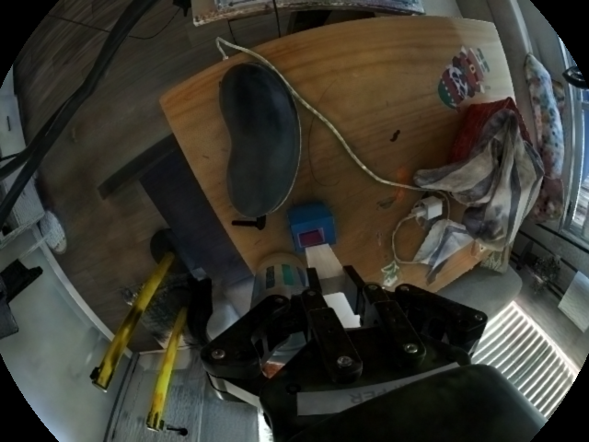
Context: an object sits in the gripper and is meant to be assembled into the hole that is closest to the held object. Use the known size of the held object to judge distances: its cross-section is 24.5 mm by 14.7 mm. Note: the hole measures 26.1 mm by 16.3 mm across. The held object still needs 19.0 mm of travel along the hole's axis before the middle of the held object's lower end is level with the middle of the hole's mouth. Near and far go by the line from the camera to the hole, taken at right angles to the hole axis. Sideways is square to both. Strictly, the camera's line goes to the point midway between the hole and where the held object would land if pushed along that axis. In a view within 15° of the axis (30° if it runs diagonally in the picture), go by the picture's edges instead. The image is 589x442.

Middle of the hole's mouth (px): [311, 237]
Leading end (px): [317, 252]
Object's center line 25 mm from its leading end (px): [321, 260]
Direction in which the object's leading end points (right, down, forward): [-0.04, -0.20, 0.98]
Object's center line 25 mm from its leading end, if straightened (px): [323, 265]
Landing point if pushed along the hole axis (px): [313, 243]
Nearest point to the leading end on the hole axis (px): [314, 246]
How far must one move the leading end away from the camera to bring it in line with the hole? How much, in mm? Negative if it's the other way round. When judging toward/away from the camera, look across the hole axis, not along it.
-8
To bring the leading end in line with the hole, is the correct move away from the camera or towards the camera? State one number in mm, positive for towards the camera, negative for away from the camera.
8
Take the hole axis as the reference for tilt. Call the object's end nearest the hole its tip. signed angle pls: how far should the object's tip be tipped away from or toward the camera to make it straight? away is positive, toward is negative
-12°
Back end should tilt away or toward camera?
away
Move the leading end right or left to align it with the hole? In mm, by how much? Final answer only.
0 mm
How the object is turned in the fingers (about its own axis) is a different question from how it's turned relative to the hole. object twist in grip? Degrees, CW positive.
-8°
